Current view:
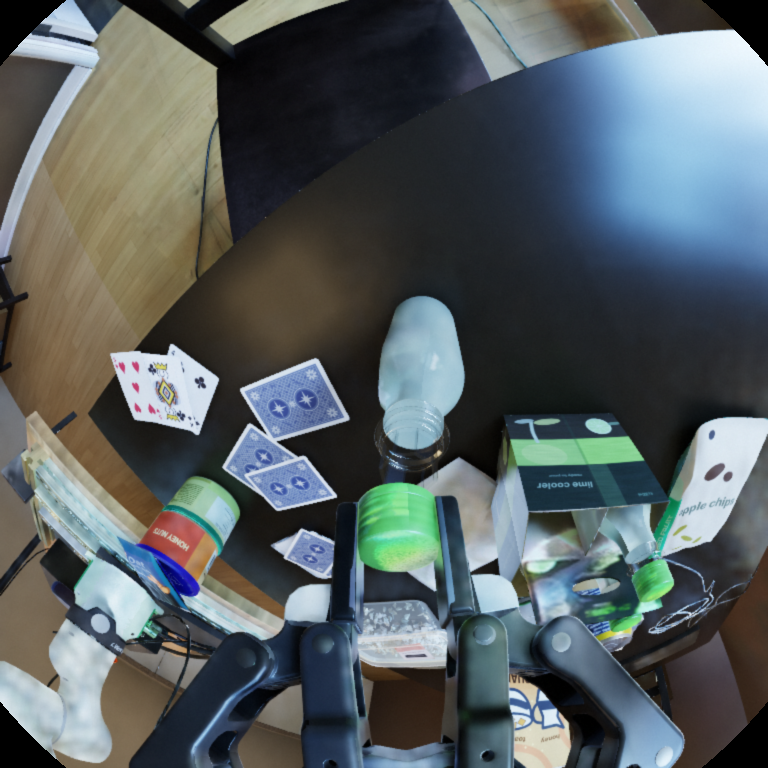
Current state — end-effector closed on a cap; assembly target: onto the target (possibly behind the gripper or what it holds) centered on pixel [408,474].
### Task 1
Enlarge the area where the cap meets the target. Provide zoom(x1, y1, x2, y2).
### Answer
zoom(320, 430, 490, 600)
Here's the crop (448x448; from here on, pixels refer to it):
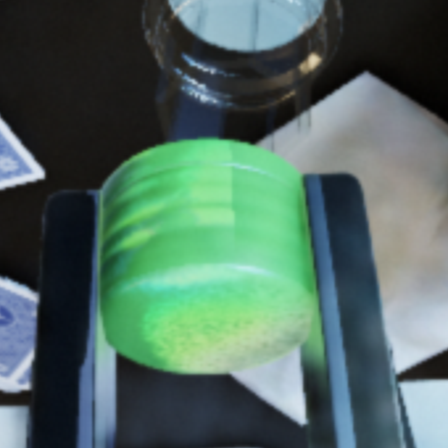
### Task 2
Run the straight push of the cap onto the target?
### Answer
Not yet. Tilt the cap's tail end 7 deg left and 4 deg towards the camera, pivoting on its leading end. Move the cap 2 mm right and 4 mm towards the camera. Then slide it straight on.
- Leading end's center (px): [204, 205]
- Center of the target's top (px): [232, 117]
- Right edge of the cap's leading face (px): [309, 206]
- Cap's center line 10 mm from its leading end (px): [206, 272]
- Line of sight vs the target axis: 42 deg
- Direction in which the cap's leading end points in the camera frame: [0.01, -0.53, 0.85]
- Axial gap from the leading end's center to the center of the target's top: 12 mm
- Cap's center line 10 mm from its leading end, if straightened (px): [196, 268]
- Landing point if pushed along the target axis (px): [213, 140]
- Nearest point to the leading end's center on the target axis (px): [225, 183]
